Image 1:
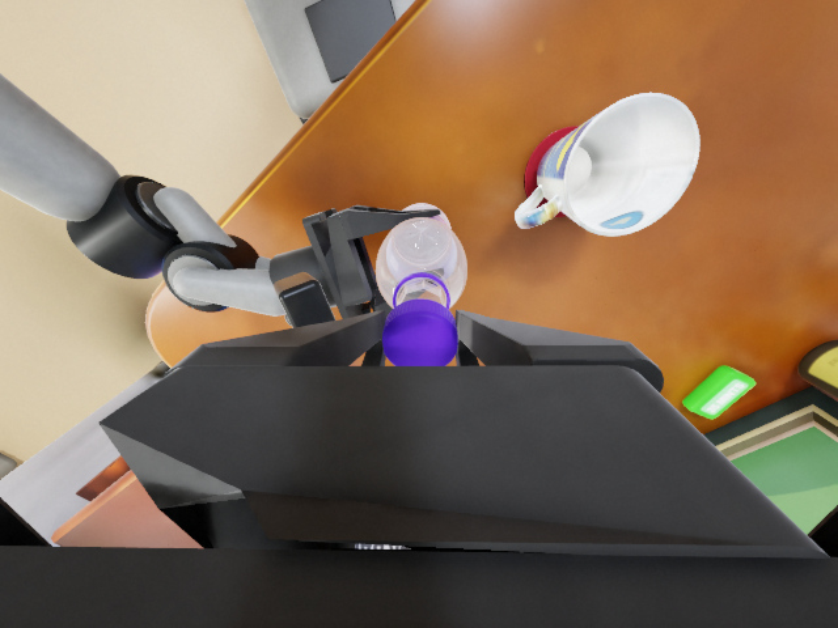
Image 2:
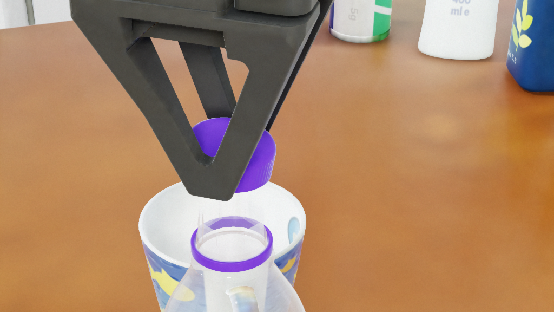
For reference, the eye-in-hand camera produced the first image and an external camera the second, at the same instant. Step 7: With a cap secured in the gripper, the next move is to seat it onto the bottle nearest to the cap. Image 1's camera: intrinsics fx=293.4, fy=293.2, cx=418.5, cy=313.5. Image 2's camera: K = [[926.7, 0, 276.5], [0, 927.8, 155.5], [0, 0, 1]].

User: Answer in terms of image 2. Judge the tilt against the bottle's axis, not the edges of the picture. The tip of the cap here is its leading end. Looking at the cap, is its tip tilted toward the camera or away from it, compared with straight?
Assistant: away
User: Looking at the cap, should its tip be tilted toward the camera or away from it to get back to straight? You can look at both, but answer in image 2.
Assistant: toward
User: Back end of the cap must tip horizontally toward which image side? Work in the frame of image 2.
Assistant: Left
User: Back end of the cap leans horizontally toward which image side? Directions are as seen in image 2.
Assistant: Right
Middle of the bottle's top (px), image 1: [421, 310]
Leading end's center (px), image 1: [420, 329]
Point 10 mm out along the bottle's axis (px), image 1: [421, 319]
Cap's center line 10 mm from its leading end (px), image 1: [420, 344]
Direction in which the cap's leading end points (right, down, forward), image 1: [0.01, -0.55, 0.83]
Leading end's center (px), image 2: [228, 167]
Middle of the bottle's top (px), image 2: [231, 215]
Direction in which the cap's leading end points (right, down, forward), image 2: [-0.14, 0.83, 0.54]
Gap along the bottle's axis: 20 mm
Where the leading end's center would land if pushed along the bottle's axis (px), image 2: [229, 216]
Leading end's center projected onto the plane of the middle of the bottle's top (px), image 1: [420, 309]
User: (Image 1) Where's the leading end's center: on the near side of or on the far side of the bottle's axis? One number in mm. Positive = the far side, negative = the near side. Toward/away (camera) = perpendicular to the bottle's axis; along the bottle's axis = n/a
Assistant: -1
